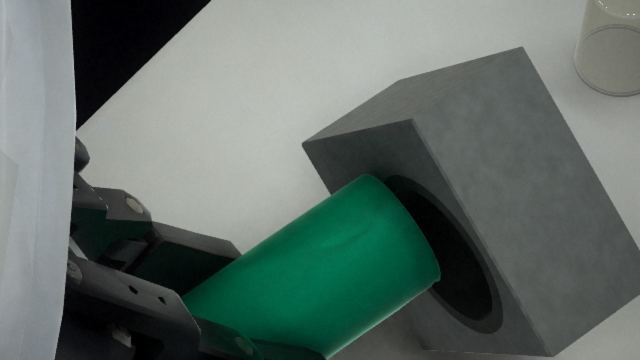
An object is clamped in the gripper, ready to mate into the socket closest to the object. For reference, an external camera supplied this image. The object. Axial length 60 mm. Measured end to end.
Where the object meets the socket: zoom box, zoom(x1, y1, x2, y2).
zoom(230, 10, 580, 360)
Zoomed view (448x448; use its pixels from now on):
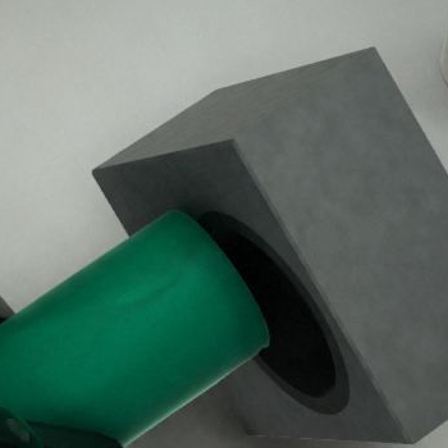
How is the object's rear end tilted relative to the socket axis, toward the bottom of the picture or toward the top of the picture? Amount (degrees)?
0°
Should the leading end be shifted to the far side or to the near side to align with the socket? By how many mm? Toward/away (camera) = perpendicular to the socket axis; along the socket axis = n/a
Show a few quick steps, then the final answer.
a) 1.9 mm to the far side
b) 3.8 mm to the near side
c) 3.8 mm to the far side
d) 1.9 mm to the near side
Leading end at (221, 277), socket at (269, 314)
Gap along the axis ≈ 2.3 mm
Pushed straight in, it lands at (231, 270)
Its miss has a component of 7.2 px to the far side
Scale that way ≈ 1.89 px/mm
Offset = 7.2 / 1.89 = 3.8 mm
=> b
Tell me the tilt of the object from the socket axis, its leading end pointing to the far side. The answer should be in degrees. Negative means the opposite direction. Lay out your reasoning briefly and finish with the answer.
Leading end at (221, 277)
30 mm back along its center line: (86, 369)
If it were straight, that would be at (90, 366)
The difference has a component of 6.3 px to the far side
At about 1.56 px/mm, that's 6.3 / 1.56 = 4.0 mm
Its rear end leans asin(4.0 / 30) = 8° that way, so its leading end points to the near side
=> -8
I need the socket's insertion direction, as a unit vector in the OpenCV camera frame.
[0.79, -0.52, 0.32]
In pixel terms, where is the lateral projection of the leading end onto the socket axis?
(259, 321)
